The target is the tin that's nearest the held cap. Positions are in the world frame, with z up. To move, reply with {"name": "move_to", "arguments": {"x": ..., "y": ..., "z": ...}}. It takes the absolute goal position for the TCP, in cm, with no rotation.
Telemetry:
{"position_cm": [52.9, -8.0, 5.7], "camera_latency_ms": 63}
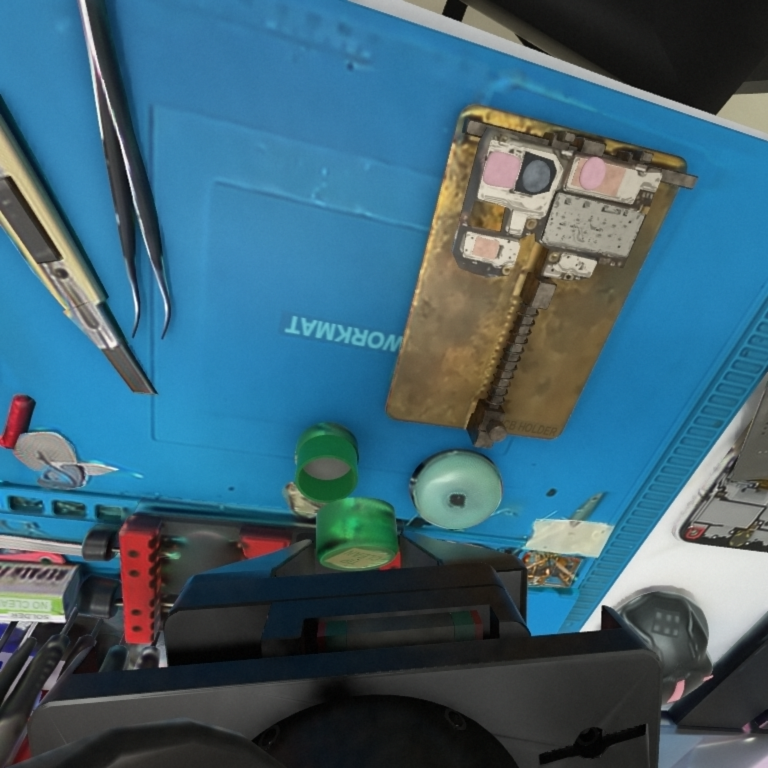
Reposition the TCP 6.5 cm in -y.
{"name": "move_to", "arguments": {"x": 52.9, "y": -14.5, "z": 5.7}}
